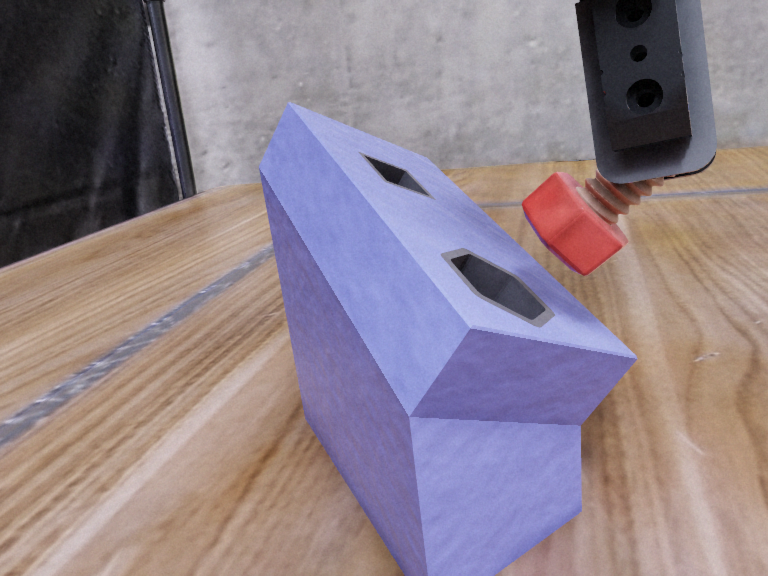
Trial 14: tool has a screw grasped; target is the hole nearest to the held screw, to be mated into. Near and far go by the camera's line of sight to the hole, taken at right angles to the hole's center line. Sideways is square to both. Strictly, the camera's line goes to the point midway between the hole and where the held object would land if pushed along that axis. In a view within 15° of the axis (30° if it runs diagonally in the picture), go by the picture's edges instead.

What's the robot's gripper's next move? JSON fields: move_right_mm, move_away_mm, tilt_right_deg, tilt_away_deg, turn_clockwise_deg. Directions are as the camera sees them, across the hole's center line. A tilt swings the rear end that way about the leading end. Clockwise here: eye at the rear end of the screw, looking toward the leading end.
{"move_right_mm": -4.6, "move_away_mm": -7.5, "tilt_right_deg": -14, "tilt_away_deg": 2, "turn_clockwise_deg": 0}
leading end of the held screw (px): (553, 241)
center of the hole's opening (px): (498, 284)
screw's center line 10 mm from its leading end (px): (586, 213)
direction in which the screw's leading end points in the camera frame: [-0.65, 0.62, 0.45]
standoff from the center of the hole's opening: 14 mm
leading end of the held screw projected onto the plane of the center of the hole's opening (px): (519, 288)
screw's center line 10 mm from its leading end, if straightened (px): (578, 205)
